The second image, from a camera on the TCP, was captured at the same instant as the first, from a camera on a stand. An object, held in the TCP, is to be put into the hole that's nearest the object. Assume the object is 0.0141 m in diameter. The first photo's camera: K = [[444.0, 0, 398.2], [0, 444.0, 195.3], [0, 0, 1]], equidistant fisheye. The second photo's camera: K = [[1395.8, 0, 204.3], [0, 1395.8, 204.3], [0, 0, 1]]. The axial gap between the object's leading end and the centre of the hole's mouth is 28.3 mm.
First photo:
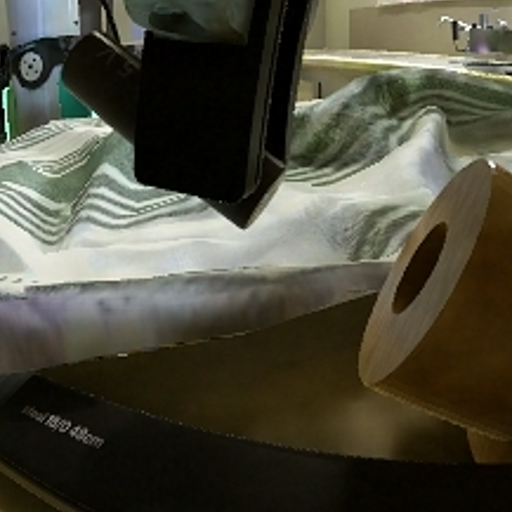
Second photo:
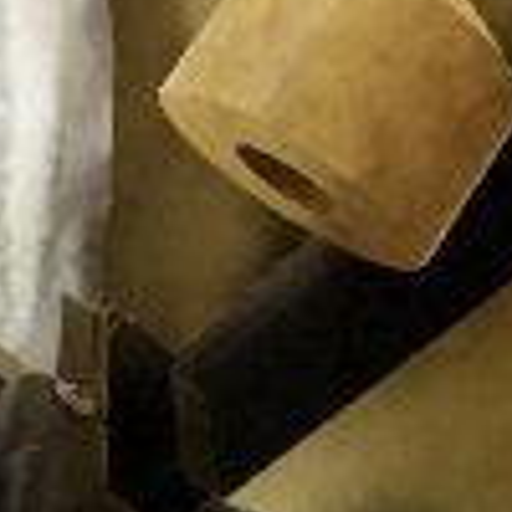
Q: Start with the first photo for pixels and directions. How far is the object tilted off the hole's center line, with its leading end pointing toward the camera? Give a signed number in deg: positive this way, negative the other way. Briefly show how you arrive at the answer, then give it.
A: Leading end at (269, 201)
50 mm back along its center line: (84, 59)
If it were straight, that would be at (73, 80)
The difference has a component of 2.8 px toward the camera
At about 2.67 px/mm, that's 2.8 / 2.67 = 1.0 mm
Its back end leans asin(1.0 / 50) = 1° that way, so its leading end points away from the camera
Answer: -1

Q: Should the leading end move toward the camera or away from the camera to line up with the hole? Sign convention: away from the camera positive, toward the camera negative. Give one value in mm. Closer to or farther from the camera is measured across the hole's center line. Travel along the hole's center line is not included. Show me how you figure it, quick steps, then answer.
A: The first photo: leading end at (269, 201), hole at (418, 267)
The second photo: leading end at (138, 329), hole at (288, 182)
Let g be the gap along the axis, d the offset away from the first photo's camera, and s the offset downward in the first photo
s ≈ 2.6 mm
In the first photo it looks 29.0 mm out along the axis: 0.97 g + 0.24 d = 29.0
In the second photo it looks -6.0 mm across the axis (right is positive): -0.99 d + 0.13 s = -6.0
Solving: g = 28.3 mm, d = 6.4 mm
Answer: -6.4

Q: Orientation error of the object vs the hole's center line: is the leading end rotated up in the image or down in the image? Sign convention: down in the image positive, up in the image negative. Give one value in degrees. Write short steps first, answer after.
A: Leading end at (269, 201)
50 mm back along its center line: (84, 59)
If it were straight, that would be at (73, 80)
The difference has a component of 23.9 px up in the image
At about 4.9 px/mm, that's 23.9 / 4.9 = 4.9 mm
Its back end leans asin(4.9 / 50) = 6° that way, so its leading end points down in the image
Answer: 6
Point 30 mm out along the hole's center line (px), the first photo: (263, 181)
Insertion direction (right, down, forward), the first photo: [0.86, 0.49, 0.12]
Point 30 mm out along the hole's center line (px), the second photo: (168, 362)
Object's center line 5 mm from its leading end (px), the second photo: (118, 359)
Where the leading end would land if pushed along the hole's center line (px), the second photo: (250, 163)
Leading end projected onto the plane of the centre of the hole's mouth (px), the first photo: (404, 276)
